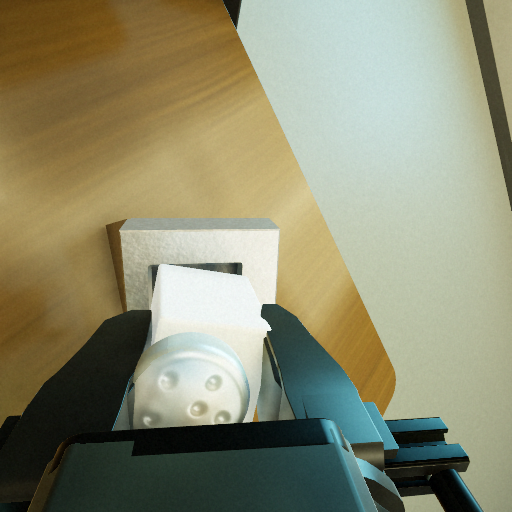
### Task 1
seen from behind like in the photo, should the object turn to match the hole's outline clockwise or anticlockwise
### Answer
anticlockwise
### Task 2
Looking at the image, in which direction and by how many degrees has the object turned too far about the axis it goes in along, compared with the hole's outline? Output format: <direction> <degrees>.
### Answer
clockwise 11
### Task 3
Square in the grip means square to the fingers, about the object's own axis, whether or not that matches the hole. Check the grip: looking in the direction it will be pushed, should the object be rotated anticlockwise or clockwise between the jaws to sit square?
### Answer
It should be rotated anticlockwise between the jaws.
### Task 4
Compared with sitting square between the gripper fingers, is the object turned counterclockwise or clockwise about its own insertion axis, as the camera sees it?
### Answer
Clockwise
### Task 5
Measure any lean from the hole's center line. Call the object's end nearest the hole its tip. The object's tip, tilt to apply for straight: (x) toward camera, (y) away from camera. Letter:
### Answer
x
